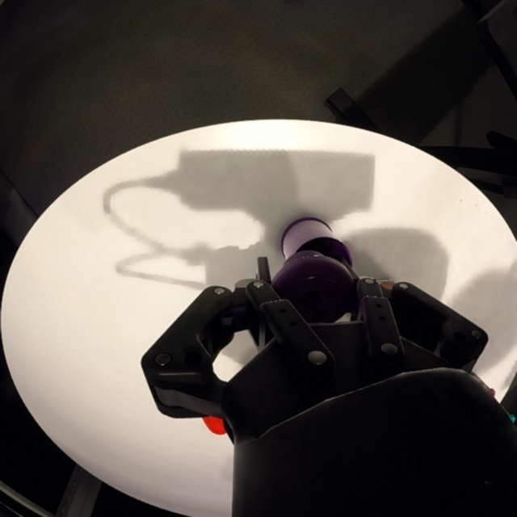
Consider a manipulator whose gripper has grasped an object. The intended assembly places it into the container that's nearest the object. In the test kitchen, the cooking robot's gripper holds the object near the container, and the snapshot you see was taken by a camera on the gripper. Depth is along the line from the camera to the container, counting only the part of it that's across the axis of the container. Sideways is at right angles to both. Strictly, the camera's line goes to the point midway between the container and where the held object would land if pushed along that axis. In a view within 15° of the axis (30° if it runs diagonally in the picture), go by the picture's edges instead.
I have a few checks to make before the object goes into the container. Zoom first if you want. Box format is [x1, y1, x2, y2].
[230, 160, 400, 330]
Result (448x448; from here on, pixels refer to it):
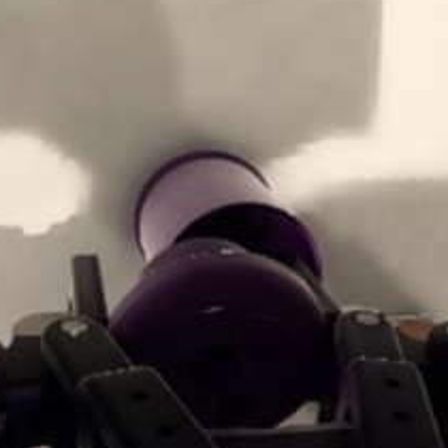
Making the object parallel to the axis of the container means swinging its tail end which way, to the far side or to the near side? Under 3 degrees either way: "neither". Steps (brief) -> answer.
If it were straight, the object would be seen about 26° from end-on
It's seen about 38° from end-on
Its tail end leans 38 - 26 = 12° to the far side, so its leading end points to the near side
So: near side
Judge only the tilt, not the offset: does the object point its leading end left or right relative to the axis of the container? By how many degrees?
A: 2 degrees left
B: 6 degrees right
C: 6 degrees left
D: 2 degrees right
B
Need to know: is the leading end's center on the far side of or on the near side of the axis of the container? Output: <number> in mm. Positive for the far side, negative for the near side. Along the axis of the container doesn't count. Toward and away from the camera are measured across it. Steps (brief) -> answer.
Leading end at (199, 292), container at (242, 284)
Gap along the axis ≈ 16.1 mm
Pushed straight in, it lands at (187, 266)
Its miss has a component of 40.8 px to the near side
Scale that way ≈ 3.65 px/mm
Offset = 40.8 / 3.65 = 11.2 mm
So: -11.2
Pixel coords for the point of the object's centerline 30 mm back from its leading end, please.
(223, 385)
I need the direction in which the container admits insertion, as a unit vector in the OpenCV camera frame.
[-0.01, -0.36, 0.93]
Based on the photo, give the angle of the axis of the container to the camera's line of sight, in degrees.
27 degrees
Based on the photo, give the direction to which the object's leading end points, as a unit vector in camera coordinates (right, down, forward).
[-0.02, -0.55, 0.83]
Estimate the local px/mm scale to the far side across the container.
3.6
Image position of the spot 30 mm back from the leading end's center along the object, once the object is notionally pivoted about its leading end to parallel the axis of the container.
(226, 357)
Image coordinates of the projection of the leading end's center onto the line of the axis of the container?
(257, 311)
